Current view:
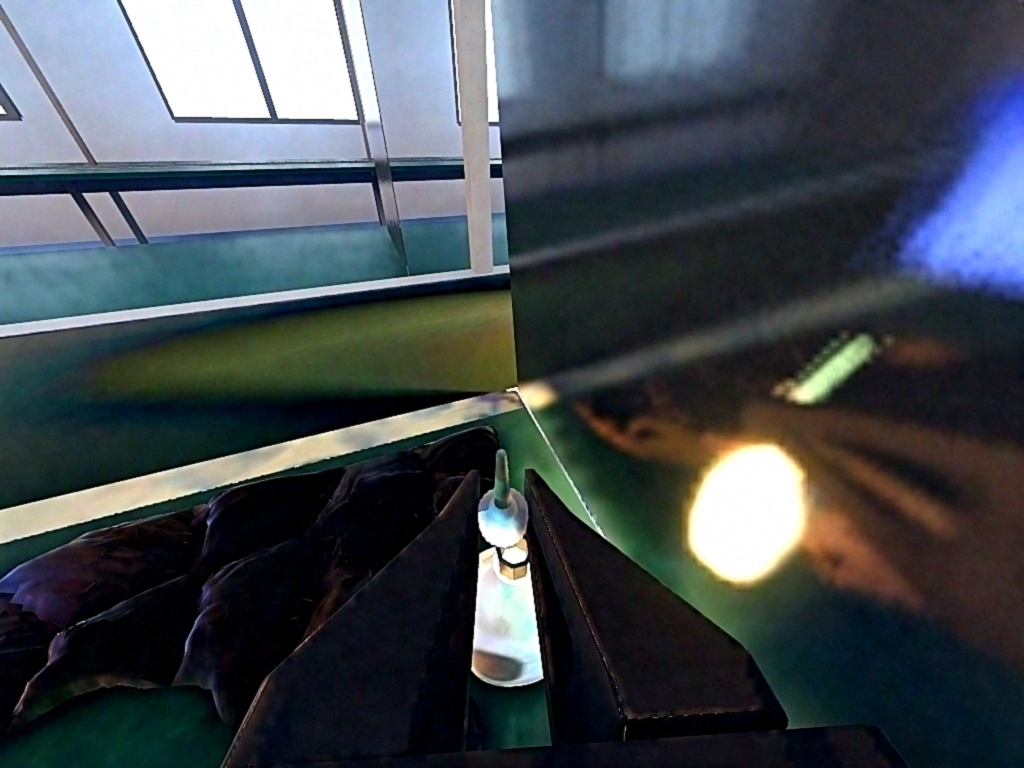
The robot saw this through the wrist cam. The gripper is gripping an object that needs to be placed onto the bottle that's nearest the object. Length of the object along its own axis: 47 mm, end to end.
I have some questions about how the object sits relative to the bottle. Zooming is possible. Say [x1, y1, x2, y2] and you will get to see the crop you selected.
[430, 400, 630, 600]
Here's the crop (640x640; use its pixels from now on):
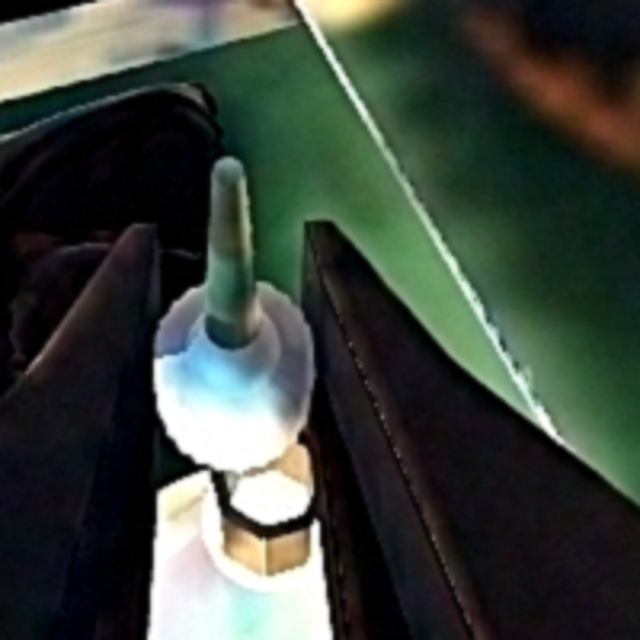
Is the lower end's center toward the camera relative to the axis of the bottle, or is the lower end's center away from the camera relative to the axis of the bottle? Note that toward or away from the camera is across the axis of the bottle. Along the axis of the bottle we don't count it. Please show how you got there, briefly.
Lower end at [234, 388], bottle at [270, 477]
Gap along the axis ≈ 4.0 mm
Pushed straight on, it lands at [235, 409]
Its miss has a component of 67.8 px away from the camera
Scale that way ≈ 9.32 px/mm
Offset = 67.8 / 9.32 = 7.3 mm
Answer: Away
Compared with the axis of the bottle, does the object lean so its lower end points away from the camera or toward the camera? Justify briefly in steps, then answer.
Lower end at [234, 388]
30 mm back along its center line: [230, 268]
If it were straight, that would be at [230, 193]
The difference has a component of 68.0 px toward the camera
At about 9.47 px/mm, that's 68.0 / 9.47 = 7.2 mm
Its tail end leans asin(7.2 / 30) = 14° that way, so its lower end points away from the camera
Answer: Away
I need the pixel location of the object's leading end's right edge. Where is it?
[313, 387]
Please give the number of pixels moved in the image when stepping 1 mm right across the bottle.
10.0
